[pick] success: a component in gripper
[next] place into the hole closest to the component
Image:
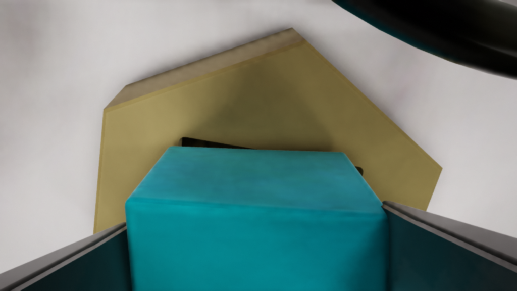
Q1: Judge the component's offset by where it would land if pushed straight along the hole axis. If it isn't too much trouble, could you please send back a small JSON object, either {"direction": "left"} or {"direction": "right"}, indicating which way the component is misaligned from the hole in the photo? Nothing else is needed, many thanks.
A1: {"direction": "left"}
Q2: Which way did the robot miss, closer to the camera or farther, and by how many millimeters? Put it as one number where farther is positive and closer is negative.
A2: -4.6 mm
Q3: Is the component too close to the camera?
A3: Yes.
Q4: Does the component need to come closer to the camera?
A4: No.
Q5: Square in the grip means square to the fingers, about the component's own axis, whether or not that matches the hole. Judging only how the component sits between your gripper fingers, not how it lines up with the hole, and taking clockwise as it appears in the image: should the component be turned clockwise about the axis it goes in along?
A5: No
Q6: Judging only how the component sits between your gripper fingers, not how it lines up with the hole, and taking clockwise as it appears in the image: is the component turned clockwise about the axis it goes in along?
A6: Yes
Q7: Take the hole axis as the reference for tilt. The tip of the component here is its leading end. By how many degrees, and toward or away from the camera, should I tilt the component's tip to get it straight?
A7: 7.2 degrees, toward the camera.
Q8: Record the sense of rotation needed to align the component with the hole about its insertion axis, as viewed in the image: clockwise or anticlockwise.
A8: clockwise
